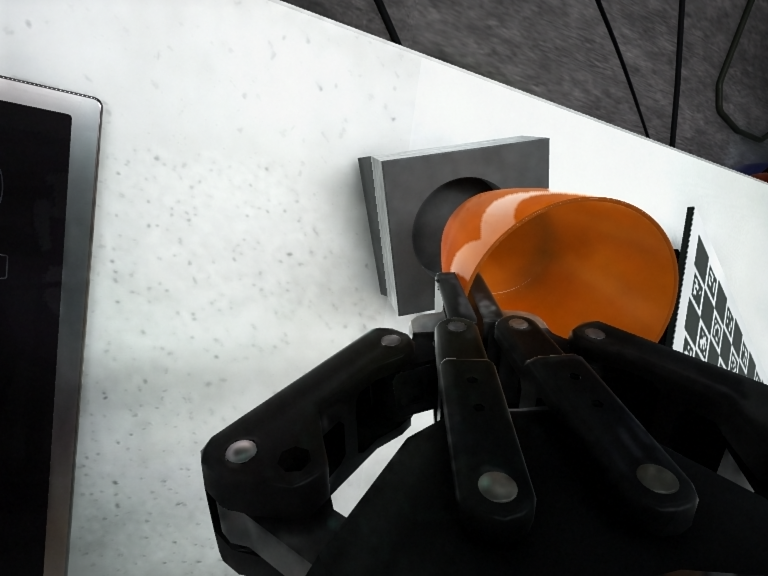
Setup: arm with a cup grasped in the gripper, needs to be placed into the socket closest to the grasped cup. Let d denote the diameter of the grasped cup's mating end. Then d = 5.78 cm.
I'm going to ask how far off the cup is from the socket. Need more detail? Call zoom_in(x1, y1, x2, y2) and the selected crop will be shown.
zoom_in(350, 120, 630, 400)
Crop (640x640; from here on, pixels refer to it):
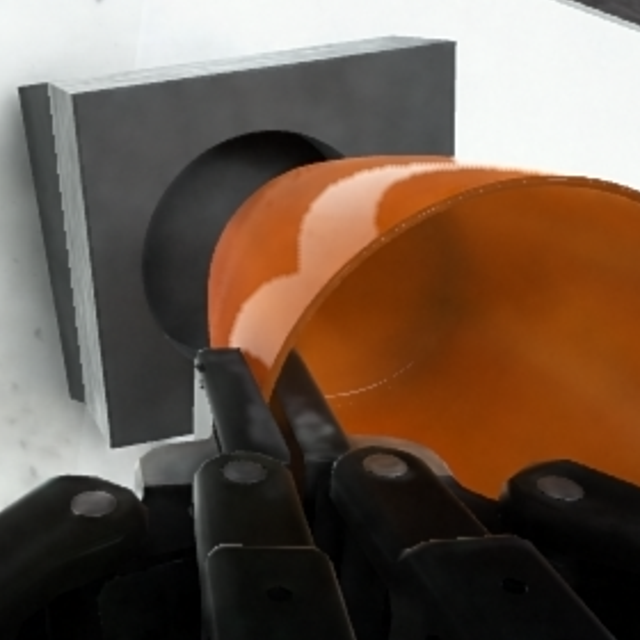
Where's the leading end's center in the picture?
[319, 275]
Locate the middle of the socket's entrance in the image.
[263, 258]
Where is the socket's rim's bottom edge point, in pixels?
[256, 376]
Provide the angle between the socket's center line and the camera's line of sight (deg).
24 degrees
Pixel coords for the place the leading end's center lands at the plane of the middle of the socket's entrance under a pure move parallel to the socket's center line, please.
[275, 248]
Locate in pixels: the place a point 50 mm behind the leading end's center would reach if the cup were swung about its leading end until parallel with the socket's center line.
[433, 345]
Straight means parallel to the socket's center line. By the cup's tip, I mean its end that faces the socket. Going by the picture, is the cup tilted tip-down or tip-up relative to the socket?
tip-up
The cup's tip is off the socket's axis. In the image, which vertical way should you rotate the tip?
Down
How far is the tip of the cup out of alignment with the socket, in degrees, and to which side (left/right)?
2 degrees, right
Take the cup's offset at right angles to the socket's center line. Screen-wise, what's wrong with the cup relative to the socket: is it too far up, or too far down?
It's too far up on the screen.
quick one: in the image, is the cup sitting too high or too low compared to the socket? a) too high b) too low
a
